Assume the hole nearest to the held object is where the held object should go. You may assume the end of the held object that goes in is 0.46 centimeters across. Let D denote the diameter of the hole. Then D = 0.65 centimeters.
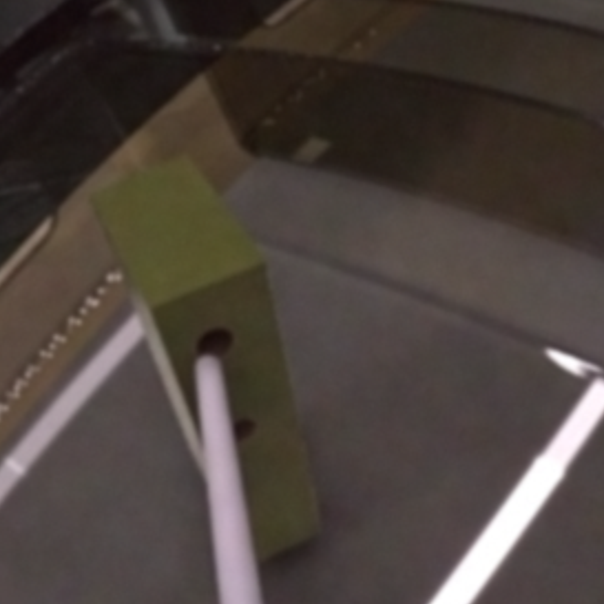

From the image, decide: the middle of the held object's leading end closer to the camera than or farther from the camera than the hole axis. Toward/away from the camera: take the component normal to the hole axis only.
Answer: Farther

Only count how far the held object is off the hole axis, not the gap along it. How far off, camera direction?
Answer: 2 mm too far from the camera.

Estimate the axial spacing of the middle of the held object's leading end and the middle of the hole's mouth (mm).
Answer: 1 mm

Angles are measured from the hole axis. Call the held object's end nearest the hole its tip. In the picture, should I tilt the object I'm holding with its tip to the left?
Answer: Yes

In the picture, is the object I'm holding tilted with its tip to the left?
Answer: No

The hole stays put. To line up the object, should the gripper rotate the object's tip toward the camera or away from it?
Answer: Rotate the tip 10° toward the camera.

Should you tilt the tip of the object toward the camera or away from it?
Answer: toward

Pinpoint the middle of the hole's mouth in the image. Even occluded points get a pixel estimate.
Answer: (214, 343)

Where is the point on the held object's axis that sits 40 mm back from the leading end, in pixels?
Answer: (233, 549)

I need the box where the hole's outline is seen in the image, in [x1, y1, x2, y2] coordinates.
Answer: [196, 328, 233, 358]

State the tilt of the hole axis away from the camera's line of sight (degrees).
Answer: 45°

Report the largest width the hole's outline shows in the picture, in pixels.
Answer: 40 px

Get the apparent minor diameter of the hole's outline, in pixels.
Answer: 28 px

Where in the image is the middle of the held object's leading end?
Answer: (207, 362)
